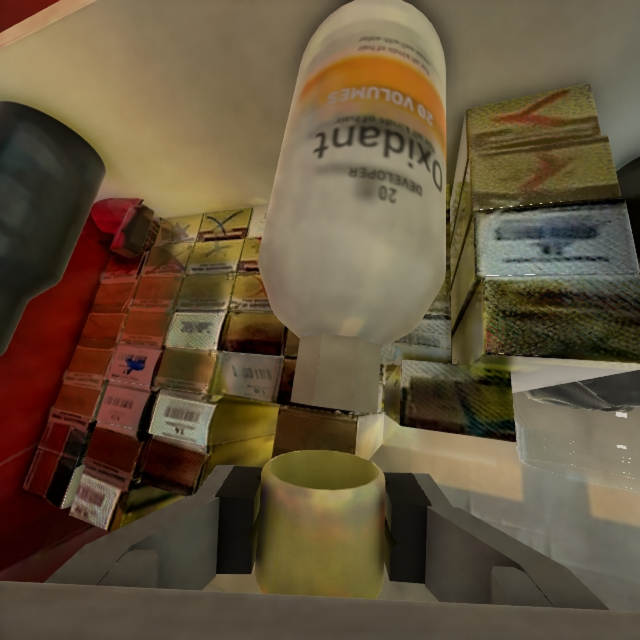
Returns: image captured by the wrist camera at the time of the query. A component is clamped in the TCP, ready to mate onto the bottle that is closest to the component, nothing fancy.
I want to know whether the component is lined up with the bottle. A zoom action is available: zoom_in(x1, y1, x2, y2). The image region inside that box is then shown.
zoom_in(180, 330, 480, 630)
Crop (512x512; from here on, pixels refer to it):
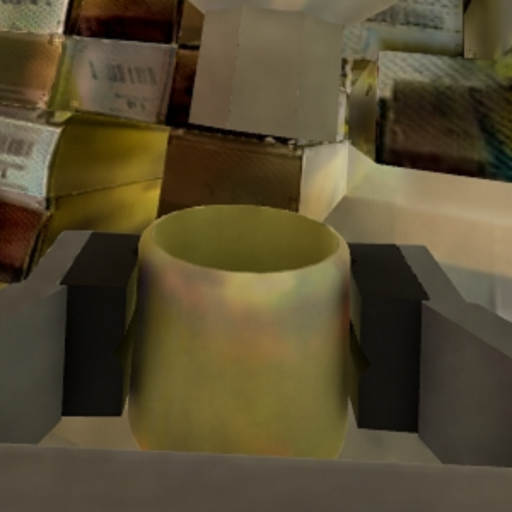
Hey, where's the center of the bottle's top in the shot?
(262, 131)
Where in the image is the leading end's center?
(244, 232)
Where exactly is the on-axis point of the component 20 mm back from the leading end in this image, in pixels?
(239, 370)
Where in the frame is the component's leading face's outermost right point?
(348, 239)
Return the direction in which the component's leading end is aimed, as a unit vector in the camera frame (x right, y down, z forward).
[0.04, -0.98, 0.18]
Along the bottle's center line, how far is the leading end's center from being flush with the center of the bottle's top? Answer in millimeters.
15.8 mm
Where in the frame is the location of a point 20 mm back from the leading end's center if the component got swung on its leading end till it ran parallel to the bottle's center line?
(228, 376)
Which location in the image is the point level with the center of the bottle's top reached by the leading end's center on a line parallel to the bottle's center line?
(255, 132)
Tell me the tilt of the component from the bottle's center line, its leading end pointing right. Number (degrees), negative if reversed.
-5
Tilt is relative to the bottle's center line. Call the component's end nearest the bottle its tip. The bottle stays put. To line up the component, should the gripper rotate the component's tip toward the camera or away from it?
Rotate the tip 6° away from the camera.
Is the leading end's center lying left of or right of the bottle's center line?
left
